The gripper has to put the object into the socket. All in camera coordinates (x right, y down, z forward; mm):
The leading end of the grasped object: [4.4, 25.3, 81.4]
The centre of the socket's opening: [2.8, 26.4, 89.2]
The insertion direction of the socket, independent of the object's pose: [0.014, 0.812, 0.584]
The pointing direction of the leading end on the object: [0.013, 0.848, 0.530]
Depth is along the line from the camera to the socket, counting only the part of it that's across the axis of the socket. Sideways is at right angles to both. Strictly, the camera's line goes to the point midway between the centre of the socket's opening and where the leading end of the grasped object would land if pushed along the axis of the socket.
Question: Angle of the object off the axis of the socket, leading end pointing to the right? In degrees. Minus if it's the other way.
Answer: 0
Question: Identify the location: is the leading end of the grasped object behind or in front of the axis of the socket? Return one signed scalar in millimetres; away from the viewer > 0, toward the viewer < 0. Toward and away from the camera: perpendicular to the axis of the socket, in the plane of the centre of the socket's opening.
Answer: -5.6
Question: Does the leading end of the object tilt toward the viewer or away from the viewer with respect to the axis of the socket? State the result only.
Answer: Toward
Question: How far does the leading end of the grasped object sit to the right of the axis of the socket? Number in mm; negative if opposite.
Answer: 1.9
